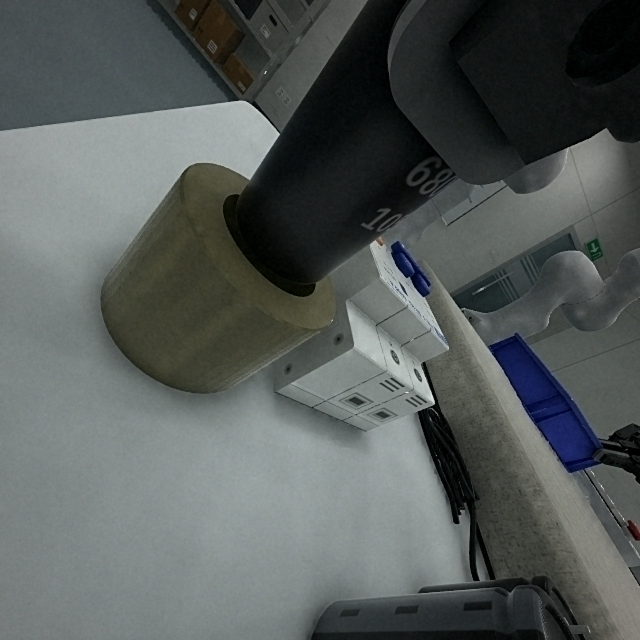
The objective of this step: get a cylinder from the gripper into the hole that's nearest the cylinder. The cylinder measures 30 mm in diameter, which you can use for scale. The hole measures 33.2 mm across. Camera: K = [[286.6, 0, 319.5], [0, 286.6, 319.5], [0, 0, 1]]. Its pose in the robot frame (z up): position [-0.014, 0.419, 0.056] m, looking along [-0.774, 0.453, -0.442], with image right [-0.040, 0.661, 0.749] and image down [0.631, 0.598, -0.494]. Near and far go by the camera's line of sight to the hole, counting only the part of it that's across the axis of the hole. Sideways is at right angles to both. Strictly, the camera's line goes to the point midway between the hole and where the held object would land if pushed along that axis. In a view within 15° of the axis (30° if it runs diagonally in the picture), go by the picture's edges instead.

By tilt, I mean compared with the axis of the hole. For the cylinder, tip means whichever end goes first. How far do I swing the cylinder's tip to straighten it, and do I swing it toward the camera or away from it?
16°, toward the camera
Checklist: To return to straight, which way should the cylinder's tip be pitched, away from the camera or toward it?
The tip should be pitched 16° toward the camera.
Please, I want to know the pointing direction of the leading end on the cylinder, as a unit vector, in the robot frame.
[-0.26, 0.12, -0.96]
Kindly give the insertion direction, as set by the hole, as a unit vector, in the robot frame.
[0.00, 0.00, -1.00]
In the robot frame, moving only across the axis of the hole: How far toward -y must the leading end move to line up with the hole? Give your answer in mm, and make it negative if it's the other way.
+0.2
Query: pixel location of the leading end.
(286, 236)
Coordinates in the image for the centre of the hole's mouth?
(275, 245)
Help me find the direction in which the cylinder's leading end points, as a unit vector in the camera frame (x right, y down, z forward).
[-0.63, 0.38, 0.68]
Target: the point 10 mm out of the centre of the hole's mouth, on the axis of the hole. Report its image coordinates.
(301, 222)
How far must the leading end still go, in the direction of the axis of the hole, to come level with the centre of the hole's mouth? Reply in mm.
4.3 mm
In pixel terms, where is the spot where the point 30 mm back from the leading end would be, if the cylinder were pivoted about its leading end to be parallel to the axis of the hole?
(380, 152)
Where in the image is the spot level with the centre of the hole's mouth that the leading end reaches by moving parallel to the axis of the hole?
(275, 246)
